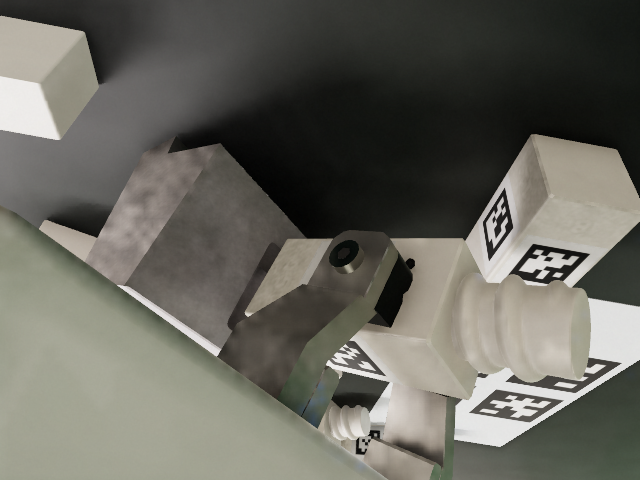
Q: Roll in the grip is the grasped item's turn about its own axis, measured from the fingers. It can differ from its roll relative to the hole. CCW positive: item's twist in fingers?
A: -2°
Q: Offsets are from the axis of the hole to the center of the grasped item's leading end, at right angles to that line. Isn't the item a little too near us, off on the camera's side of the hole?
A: Yes
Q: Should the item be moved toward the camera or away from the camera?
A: away from the camera
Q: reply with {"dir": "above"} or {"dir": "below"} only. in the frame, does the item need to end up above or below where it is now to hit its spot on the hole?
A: {"dir": "below"}
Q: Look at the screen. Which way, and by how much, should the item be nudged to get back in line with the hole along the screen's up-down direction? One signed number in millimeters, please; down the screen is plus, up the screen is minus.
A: +2.7 mm
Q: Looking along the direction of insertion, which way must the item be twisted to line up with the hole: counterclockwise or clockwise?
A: counterclockwise
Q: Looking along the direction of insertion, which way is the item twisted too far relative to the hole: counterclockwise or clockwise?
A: clockwise
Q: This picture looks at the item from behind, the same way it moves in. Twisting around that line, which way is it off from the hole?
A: Clockwise.
